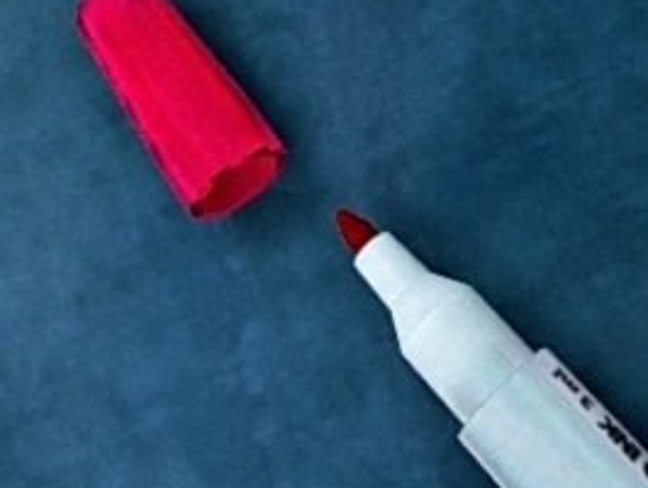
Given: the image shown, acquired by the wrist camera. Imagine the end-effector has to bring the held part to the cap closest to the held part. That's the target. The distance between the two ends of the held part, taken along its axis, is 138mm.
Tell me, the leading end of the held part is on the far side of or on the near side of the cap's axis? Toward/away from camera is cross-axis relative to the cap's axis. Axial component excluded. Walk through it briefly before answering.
Leading end at (338, 212), cap at (240, 184)
Gap along the axis ≈ 13.7 mm
Pushed straight in, it lands at (284, 138)
Its miss has a component of 10.5 px to the near side
Scale that way ≈ 2.51 px/mm
Offset = 10.5 / 2.51 = 4.2 mm
Final answer: near side
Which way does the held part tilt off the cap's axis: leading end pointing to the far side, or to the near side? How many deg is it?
far side, 3°
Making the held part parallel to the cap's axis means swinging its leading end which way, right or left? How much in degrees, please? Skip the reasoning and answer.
right, 6°
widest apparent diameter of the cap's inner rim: 88 px
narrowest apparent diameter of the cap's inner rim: 31 px
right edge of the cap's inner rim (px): (275, 158)
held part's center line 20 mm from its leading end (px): (436, 320)
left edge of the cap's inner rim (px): (203, 210)
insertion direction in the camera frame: [-0.58, -0.71, 0.40]
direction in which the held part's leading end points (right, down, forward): [-0.65, -0.62, 0.43]
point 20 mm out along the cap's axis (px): (316, 294)
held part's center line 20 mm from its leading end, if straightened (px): (425, 331)
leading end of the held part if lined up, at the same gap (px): (291, 258)
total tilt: 6°
